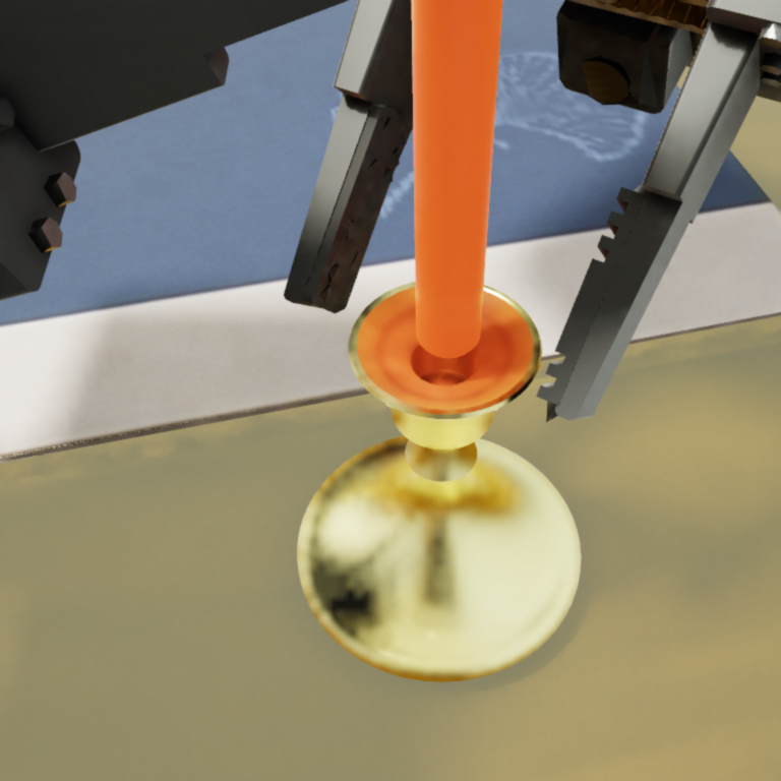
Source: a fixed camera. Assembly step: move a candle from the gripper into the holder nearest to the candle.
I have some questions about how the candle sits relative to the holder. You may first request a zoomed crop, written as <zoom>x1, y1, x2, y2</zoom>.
<zoom>270, 130, 600, 460</zoom>
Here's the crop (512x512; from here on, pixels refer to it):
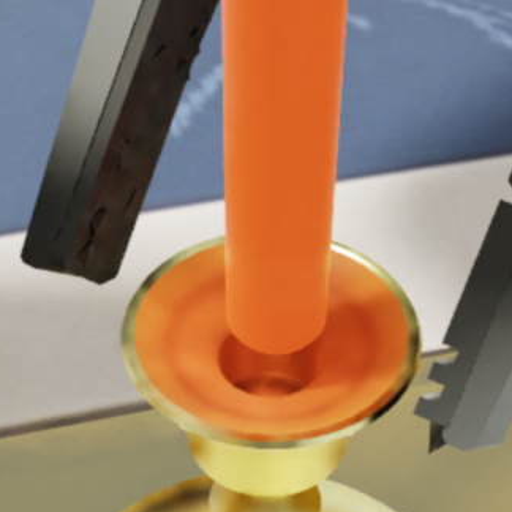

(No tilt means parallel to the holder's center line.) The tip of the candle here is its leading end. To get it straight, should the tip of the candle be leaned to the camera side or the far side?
Lean it 5° to the camera side.

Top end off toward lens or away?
toward

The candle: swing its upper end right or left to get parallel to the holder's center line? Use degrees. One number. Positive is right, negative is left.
0

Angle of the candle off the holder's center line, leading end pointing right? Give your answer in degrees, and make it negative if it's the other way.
0

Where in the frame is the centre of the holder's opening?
[270, 328]

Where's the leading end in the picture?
[276, 319]

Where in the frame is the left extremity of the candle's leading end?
[226, 317]

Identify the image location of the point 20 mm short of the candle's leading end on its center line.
[279, 197]

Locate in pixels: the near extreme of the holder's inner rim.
[267, 428]

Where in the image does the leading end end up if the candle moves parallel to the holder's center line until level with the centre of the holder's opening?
[275, 327]

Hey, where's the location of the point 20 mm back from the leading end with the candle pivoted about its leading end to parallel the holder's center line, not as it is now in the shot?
[281, 185]
